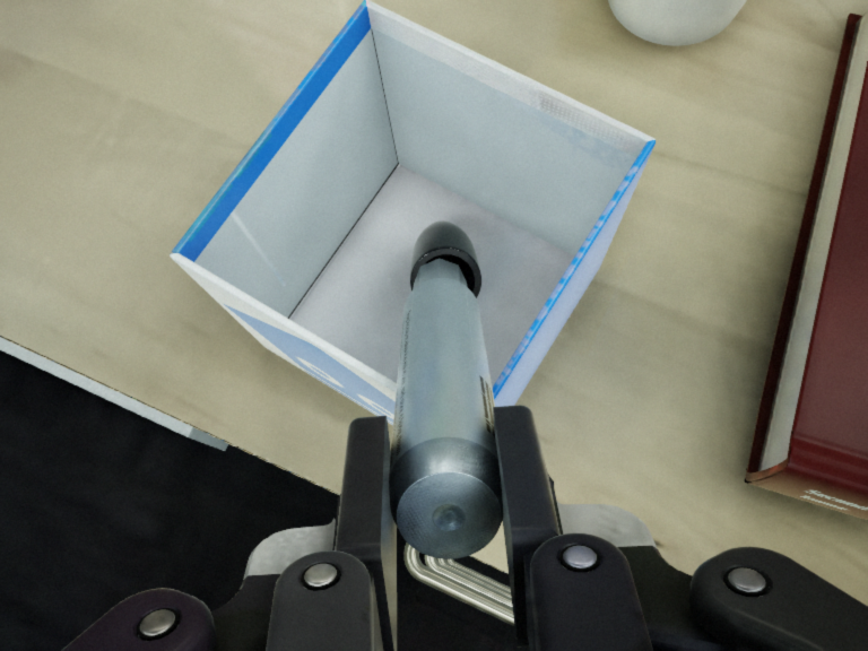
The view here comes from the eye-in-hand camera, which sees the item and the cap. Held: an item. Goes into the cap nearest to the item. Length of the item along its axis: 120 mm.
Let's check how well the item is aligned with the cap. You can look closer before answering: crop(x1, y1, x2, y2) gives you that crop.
crop(380, 210, 540, 370)
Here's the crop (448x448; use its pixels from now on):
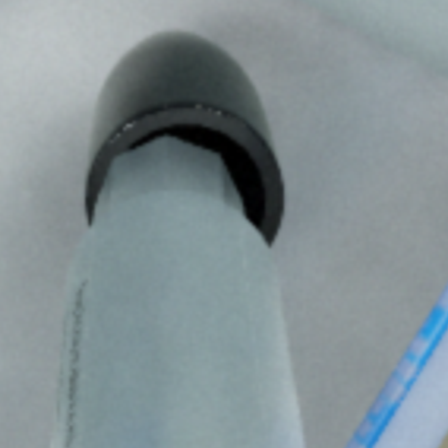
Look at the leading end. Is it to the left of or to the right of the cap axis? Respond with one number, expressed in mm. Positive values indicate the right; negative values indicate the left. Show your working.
Leading end at (168, 206), cap at (185, 202)
Gap along the axis ≈ 0.6 mm
Pushed straight in, it lands at (168, 205)
Its miss has a component of 17.2 px to the left
Scale that way ≈ 9.05 px/mm
Offset = 17.2 / 9.05 = 1.9 mm
So: -1.9
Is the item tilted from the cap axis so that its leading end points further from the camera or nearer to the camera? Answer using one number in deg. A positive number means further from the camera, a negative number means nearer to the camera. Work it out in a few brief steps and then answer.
Leading end at (168, 206)
50 mm back along its center line: (172, 394)
If it were straight, that would be at (179, 386)
The difference has a component of 7.8 px further from the camera
At about 10.46 px/mm, that's 7.8 / 10.46 = 0.7 mm
Its tail end leans asin(0.7 / 50) = 1° that way, so its leading end points nearer to the camera
So: -1
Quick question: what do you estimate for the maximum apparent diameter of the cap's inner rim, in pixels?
161
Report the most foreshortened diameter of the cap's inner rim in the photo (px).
153
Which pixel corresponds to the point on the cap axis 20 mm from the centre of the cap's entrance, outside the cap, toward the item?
(190, 264)
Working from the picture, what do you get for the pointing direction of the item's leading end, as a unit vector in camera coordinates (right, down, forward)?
[0.00, -0.38, 0.92]
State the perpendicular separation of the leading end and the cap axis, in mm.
1.9
